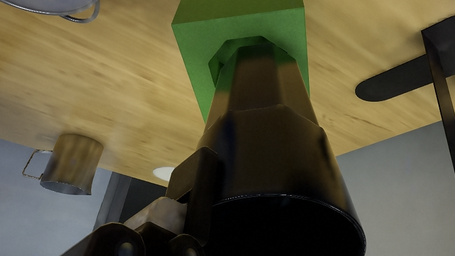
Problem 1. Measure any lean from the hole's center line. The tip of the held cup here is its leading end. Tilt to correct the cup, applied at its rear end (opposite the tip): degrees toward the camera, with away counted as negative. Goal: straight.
-5°

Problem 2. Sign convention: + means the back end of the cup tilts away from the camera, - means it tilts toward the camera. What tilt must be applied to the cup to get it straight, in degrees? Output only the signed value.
+5

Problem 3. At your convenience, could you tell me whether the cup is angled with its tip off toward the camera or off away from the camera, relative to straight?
Away

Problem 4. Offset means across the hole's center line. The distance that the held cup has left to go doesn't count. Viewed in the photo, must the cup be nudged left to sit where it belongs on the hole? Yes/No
Yes

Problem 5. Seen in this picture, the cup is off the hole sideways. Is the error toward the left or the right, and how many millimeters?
Toward the right, 7.2 mm

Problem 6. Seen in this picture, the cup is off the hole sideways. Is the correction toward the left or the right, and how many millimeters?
Toward the left, 7.2 mm

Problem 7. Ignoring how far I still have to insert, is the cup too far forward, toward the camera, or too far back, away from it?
It's too far forward.

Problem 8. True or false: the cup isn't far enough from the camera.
True

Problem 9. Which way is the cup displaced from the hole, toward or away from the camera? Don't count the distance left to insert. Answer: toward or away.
toward
